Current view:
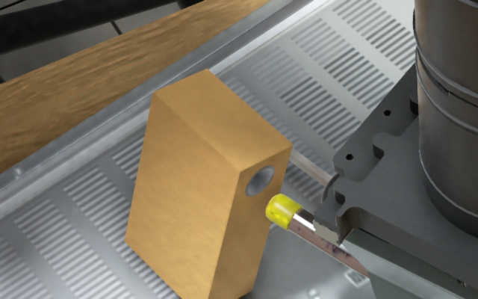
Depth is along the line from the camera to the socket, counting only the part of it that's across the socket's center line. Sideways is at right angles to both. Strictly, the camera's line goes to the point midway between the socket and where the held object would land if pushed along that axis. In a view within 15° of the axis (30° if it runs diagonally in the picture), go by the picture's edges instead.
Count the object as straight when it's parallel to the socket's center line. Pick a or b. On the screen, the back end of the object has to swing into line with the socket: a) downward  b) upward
a
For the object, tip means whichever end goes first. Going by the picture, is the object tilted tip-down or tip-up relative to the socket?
tip-down
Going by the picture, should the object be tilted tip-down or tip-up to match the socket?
tip-up
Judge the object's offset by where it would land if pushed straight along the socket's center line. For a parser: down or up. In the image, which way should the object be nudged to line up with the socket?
up
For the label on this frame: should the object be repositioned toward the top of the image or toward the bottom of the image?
Top
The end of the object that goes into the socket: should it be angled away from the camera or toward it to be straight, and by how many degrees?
Away from the camera, 7°
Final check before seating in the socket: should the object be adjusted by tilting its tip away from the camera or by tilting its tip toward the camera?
It should be adjusted by tilting its tip 7° away from the camera.
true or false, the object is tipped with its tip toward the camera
true
